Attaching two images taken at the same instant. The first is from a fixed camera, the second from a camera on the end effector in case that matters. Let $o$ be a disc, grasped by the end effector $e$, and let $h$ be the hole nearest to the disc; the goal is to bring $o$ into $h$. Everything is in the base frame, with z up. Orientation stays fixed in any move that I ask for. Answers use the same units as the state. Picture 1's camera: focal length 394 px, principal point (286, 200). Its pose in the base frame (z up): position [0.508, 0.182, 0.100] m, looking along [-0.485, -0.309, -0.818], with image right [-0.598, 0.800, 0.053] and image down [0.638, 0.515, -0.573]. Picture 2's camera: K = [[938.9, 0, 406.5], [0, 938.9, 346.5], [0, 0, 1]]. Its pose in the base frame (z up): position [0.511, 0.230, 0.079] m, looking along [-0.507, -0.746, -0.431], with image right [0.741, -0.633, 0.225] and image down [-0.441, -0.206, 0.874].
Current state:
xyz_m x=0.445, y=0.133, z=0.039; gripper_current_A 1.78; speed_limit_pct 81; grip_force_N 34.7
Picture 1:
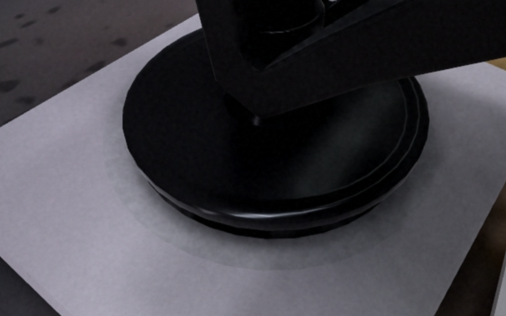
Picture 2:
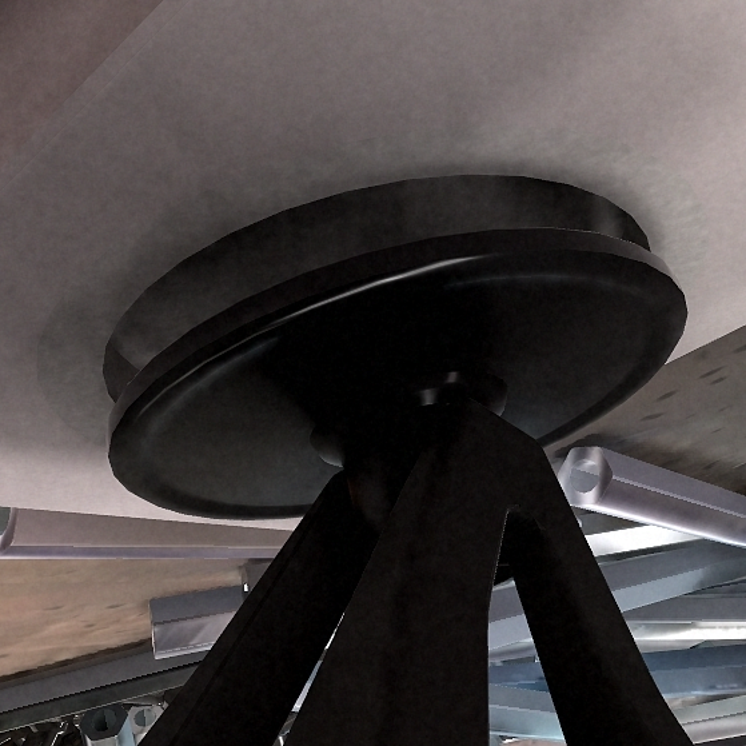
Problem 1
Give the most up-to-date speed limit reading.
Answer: 81%
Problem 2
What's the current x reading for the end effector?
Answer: 0.445
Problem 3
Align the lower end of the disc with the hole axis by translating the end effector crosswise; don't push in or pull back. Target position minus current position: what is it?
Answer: x=-0.003, y=-0.003, z=0.000
